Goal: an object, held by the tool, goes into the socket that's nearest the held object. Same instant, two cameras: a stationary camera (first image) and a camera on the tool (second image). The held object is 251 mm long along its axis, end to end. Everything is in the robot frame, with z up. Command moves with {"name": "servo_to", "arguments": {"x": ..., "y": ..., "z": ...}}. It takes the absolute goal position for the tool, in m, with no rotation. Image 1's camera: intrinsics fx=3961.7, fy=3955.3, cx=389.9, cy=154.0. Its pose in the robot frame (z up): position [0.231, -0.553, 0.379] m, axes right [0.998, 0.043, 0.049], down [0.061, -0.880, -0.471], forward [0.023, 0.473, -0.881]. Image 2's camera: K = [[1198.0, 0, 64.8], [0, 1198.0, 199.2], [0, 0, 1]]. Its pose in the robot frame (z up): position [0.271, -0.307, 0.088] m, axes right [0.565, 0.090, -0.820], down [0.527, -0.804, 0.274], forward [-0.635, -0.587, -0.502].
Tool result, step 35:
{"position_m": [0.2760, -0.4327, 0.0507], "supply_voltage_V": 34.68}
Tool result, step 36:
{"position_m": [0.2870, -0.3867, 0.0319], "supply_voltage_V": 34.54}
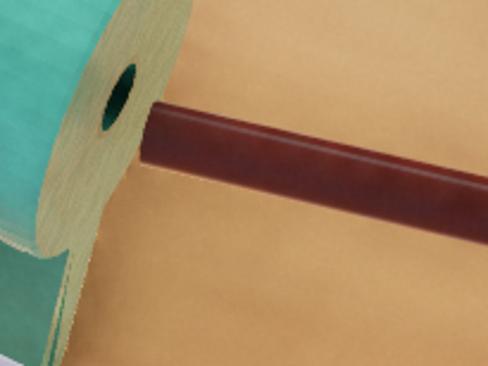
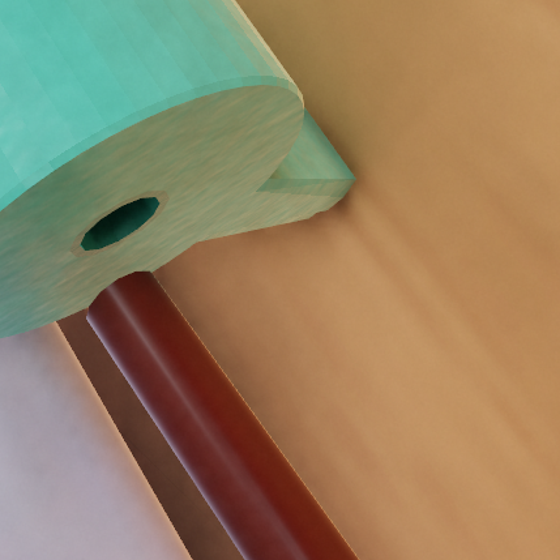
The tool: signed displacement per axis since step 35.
[0.0110, 0.0460, -0.0188]

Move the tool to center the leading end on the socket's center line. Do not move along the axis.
{"name": "servo_to", "arguments": {"x": 0.2882, "y": -0.3840, "z": 0.0302}}
